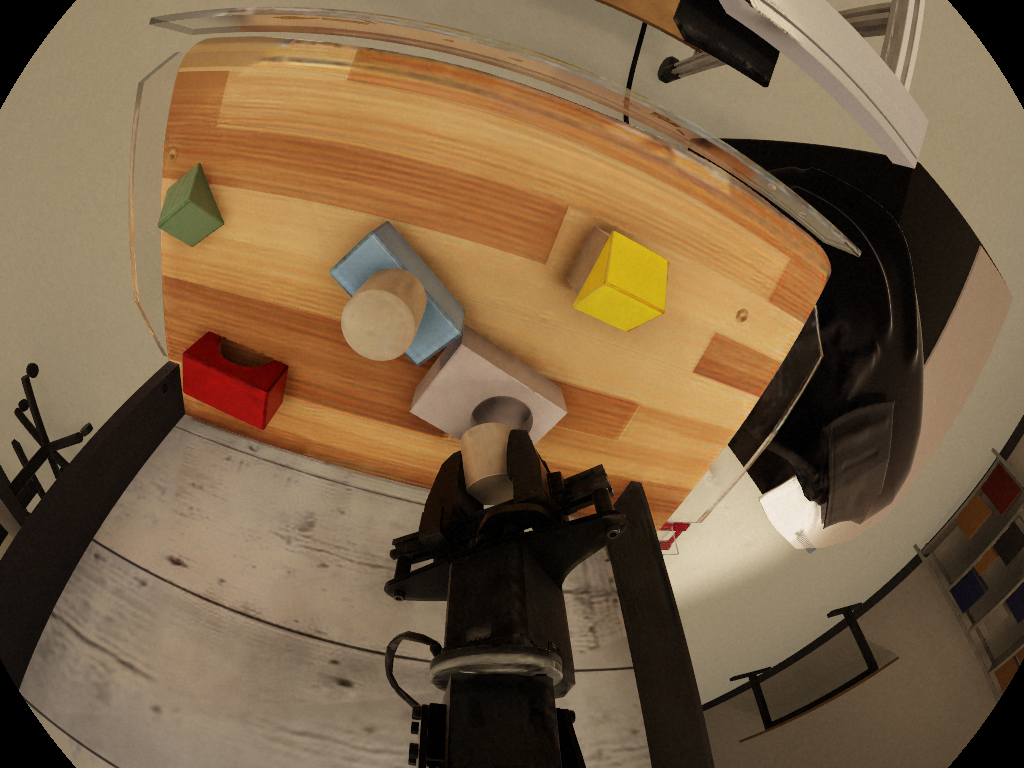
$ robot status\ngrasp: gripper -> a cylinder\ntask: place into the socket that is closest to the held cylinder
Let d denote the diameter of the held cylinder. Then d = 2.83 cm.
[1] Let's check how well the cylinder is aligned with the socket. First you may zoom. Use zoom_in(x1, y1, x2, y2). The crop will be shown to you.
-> zoom_in(400, 350, 560, 510)
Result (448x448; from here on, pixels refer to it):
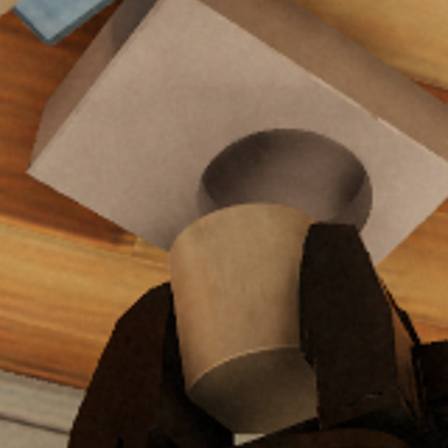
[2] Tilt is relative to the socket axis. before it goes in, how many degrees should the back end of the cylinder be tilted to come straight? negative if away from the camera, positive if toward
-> +13°
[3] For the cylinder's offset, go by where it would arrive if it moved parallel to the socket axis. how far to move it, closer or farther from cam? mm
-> closer, 2.0 mm
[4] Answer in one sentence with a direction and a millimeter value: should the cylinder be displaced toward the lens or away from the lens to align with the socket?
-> It should be displaced 2.0 mm toward the lens.
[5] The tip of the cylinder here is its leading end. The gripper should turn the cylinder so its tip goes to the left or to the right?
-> So the tip goes to the right.
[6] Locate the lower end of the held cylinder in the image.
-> [247, 252]
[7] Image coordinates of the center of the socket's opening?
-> [284, 201]
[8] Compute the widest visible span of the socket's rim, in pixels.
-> 175 px
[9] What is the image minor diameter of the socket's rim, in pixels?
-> 139 px
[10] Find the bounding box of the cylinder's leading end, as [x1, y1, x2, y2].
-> [168, 200, 326, 298]
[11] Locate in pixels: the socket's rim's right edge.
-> [372, 200]
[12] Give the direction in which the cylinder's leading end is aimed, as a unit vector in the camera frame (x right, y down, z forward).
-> [-0.17, -0.70, 0.69]
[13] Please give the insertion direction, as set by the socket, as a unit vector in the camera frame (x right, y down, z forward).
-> [-0.04, -0.53, 0.85]
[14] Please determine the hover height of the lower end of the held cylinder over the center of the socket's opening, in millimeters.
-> 12.0 mm
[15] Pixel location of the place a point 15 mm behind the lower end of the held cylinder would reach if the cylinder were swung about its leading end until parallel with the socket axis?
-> [247, 310]
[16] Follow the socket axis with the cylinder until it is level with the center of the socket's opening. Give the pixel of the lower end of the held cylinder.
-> [247, 210]
